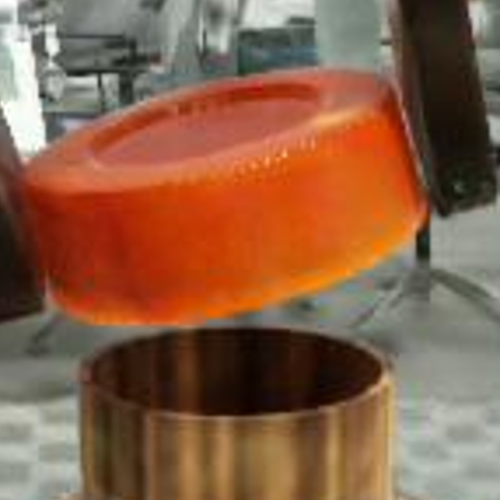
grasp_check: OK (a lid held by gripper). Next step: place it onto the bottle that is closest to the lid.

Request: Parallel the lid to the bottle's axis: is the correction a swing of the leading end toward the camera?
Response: Yes

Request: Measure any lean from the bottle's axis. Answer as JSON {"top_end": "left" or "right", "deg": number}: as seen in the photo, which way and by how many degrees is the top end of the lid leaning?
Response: {"top_end": "left", "deg": 13.4}

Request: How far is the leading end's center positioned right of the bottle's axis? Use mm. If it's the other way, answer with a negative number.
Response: 0

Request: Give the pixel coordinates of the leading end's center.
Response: (239, 248)

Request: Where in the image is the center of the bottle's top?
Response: (238, 368)

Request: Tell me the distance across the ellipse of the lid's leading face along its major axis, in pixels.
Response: 383 px

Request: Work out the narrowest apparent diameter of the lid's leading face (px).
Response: 114 px

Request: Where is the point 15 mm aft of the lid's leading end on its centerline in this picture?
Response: (207, 125)

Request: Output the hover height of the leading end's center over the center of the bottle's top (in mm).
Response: 14 mm

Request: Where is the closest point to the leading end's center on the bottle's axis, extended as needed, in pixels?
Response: (237, 249)

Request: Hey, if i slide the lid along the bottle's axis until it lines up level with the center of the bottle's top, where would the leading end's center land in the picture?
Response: (239, 366)

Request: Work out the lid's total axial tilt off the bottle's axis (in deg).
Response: 13.8°
